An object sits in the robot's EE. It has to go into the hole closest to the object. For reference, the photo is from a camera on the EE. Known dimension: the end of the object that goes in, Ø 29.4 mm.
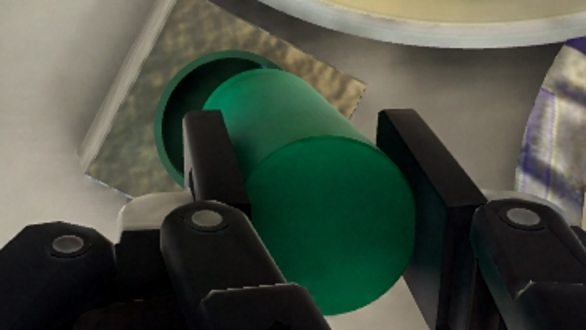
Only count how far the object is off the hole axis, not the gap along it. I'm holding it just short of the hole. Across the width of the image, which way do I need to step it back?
To the left.

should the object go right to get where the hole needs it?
no

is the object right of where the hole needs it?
yes

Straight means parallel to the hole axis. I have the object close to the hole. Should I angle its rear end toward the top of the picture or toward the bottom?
Top

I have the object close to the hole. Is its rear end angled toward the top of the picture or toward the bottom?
Bottom

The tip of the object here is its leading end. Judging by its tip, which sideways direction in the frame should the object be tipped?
Left

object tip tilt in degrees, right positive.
6
